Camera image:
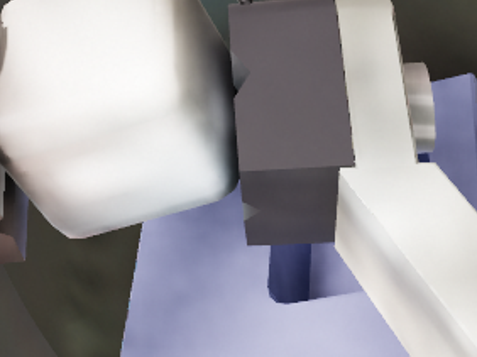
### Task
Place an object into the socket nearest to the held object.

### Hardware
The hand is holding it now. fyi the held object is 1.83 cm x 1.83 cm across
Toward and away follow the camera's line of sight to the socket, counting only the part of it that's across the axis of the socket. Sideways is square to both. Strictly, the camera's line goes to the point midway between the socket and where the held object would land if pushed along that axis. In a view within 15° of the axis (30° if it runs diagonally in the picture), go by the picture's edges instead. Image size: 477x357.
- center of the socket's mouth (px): (349, 217)
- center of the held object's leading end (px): (157, 153)
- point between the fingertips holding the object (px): (123, 38)
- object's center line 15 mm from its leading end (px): (88, 55)
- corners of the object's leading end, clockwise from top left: (78, 110), (239, 61), (249, 202), (69, 252)
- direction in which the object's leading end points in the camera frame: [0.39, 0.71, 0.58]
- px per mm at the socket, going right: 9.0
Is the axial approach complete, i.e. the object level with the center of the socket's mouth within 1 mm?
no
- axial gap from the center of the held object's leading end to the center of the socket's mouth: 27.4 mm
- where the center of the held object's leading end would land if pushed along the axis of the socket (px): (275, 308)
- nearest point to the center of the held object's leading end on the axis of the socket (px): (244, 57)
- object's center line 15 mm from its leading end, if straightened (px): (80, 51)
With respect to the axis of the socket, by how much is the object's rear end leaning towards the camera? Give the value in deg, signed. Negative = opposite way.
5
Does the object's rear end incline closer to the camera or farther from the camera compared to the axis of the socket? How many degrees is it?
closer, 5 degrees
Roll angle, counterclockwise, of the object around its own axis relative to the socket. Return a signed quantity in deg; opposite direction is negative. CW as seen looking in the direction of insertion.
7
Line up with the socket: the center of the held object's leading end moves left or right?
right
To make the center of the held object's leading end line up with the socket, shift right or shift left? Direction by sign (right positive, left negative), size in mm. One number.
12.3
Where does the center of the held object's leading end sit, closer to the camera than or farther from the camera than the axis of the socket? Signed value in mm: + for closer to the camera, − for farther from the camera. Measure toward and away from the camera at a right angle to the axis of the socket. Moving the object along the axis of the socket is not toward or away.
3.9
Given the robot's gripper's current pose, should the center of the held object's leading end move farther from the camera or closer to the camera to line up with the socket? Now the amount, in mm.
farther, 3.9 mm
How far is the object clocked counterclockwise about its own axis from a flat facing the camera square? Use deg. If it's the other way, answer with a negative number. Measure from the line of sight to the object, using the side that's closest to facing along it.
-27
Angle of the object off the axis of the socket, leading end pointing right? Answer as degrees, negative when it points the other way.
-2
